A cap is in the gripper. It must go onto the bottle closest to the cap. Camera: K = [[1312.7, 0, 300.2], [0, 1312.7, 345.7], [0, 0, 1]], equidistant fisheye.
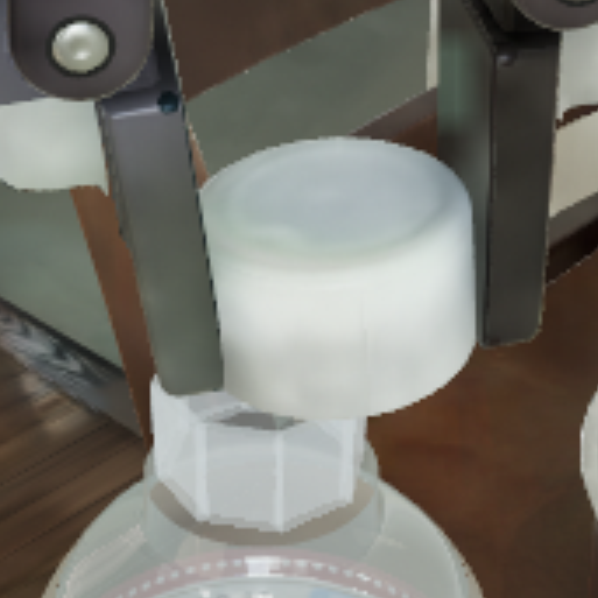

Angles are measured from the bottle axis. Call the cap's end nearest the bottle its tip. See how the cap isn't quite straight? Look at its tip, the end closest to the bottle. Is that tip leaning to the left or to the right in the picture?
Right

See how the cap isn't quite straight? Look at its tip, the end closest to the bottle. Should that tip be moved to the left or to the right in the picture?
Left

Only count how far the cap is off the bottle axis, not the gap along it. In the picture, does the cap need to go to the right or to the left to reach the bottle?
It needs to go to the left.

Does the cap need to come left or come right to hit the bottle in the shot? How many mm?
Left, 8.3 mm

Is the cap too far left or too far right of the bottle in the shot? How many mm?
Right, 8.3 mm

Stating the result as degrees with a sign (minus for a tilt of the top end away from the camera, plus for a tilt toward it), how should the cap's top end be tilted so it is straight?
-3°

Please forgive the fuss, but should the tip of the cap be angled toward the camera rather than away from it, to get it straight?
Yes

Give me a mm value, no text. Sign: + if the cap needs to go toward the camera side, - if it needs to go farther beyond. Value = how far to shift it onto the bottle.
-1.5

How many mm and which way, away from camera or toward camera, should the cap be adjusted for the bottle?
1.5 mm away from the camera.
